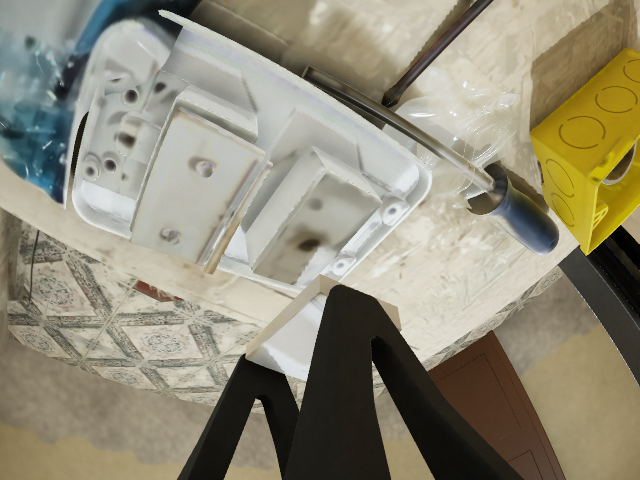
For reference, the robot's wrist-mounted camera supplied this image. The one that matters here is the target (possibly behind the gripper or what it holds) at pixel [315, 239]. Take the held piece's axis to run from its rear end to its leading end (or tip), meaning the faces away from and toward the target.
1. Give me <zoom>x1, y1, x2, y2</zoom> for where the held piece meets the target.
<zoom>180, 90, 470, 380</zoom>
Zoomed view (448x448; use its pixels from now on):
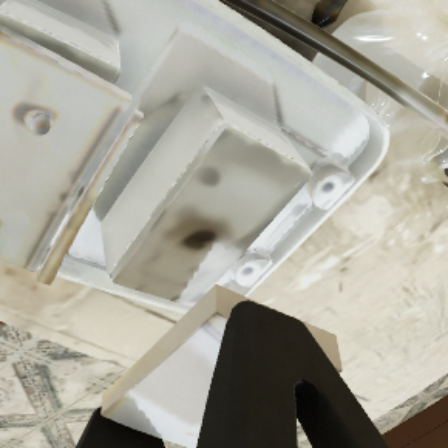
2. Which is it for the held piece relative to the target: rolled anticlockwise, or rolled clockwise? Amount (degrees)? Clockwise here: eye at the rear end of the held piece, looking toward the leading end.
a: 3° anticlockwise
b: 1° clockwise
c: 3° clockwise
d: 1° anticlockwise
a
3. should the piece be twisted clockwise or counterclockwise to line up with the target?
clockwise
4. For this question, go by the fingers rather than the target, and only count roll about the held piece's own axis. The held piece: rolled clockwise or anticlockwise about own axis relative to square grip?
Anticlockwise
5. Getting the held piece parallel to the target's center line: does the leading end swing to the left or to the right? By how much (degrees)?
12° left
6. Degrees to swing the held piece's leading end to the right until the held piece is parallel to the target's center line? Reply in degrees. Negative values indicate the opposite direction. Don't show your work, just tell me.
-12
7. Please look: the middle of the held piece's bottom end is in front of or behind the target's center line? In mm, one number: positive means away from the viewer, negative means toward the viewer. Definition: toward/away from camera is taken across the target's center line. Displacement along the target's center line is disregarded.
+14
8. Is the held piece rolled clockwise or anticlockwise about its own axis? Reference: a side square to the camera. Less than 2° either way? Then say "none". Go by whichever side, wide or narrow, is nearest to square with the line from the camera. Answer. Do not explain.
Clockwise
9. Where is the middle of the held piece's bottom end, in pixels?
(208, 370)
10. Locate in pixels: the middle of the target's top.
(208, 230)
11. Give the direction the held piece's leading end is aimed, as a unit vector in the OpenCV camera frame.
[0.00, -0.67, 0.74]
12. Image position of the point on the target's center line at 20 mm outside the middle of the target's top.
(230, 302)
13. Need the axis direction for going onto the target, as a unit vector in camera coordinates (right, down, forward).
[-0.21, -0.66, 0.72]
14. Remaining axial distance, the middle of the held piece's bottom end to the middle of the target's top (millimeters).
24 mm
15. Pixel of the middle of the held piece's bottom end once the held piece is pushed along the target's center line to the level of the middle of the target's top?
(188, 282)
